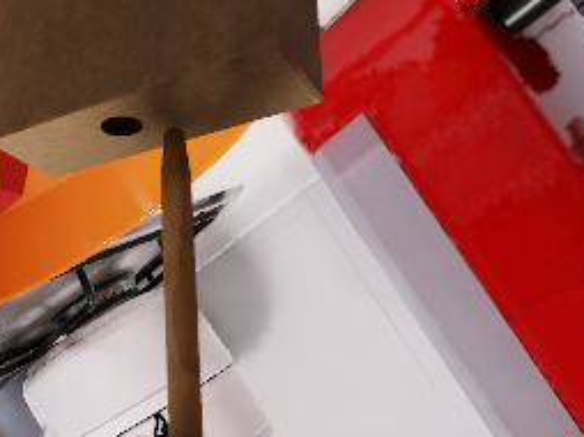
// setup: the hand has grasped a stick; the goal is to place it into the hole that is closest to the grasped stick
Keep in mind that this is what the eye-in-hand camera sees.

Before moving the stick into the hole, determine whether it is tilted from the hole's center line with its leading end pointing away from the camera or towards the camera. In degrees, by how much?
4° away
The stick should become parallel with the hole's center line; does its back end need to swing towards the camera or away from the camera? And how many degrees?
4° away
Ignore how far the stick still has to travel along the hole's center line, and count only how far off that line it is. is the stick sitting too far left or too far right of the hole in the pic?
too far right
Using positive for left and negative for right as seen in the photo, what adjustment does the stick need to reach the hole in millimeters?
+8.6 mm
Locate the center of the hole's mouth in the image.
(121, 126)
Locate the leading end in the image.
(173, 129)
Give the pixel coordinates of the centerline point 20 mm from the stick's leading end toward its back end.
(178, 243)
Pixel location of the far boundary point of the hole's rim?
(122, 136)
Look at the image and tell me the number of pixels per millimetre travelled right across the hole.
6.0
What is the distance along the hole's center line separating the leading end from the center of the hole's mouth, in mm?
1.1
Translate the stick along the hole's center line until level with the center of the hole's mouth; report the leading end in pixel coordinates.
(173, 123)
